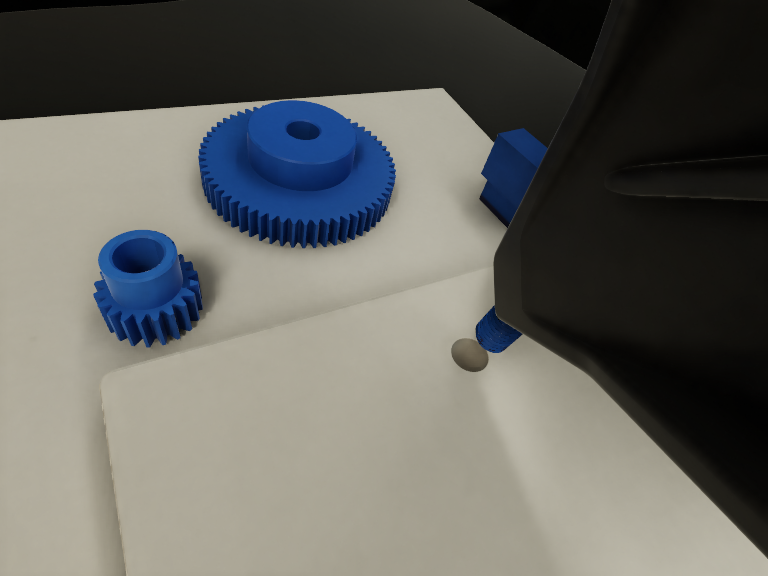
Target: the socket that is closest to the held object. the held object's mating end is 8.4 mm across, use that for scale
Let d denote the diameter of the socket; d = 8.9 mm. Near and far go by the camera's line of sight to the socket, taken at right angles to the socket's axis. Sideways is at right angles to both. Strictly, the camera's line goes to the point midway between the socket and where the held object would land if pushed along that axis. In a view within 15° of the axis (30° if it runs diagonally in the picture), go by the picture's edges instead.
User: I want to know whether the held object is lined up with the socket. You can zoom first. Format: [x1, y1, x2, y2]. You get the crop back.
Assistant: [420, 280, 520, 380]
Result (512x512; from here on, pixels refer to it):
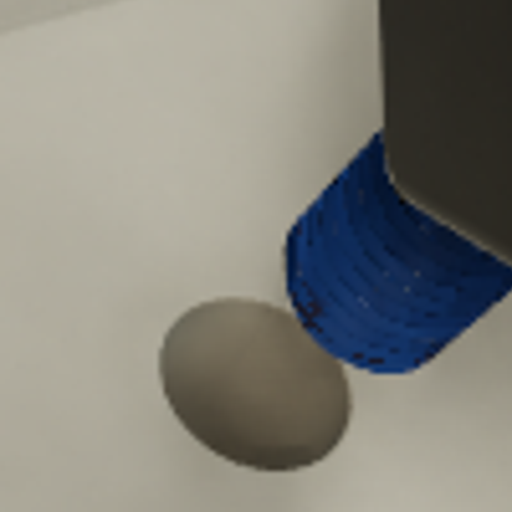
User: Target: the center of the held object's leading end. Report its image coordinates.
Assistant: (367, 285)
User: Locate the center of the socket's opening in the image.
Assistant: (256, 380)
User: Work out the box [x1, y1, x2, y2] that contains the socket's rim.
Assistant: [162, 297, 348, 468]
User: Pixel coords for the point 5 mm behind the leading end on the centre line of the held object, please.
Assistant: (415, 237)
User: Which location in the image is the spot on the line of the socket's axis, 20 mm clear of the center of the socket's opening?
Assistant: (421, 123)
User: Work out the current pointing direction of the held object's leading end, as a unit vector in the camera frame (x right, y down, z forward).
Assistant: [-0.21, 0.48, 0.85]
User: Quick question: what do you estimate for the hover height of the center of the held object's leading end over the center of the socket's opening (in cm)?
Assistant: 0.85 cm
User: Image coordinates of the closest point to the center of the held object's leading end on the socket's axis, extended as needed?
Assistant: (320, 280)
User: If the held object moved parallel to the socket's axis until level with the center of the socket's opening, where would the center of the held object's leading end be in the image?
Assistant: (300, 384)
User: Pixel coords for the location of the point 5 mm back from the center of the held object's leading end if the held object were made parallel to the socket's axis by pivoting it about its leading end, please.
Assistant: (410, 220)
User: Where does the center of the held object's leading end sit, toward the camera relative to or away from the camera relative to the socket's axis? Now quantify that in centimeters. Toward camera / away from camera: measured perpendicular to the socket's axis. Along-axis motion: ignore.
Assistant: Away, 0.12 cm
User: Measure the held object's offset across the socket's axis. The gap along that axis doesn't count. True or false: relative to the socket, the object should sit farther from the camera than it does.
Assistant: False
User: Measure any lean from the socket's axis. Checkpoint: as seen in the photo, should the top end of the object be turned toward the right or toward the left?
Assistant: left
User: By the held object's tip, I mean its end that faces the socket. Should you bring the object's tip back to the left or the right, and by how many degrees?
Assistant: The right, 6°
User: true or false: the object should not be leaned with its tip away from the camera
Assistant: true
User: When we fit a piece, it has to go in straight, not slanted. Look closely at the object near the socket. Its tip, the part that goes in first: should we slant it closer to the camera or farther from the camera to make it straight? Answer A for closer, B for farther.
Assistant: A
